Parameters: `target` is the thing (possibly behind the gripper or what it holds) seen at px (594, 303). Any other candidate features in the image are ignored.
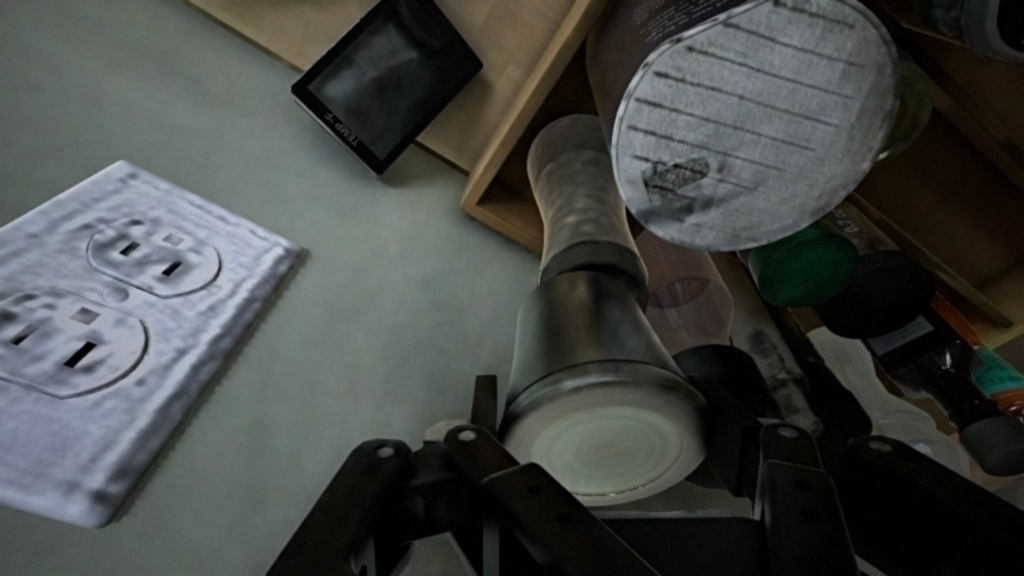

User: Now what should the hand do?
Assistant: Tilt the held object's tail end 5.1° left, pivoting on its leading end. Shift the held object 7.6 mm right. Then push it straight on.
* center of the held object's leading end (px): (577, 319)
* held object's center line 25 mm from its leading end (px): (586, 365)
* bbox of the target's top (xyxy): [542, 260, 648, 341]
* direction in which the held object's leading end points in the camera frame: [-0.03, -0.60, 0.80]
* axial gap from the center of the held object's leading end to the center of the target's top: 8.4 mm
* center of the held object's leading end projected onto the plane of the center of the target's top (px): (576, 305)
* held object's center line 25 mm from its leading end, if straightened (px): (580, 366)
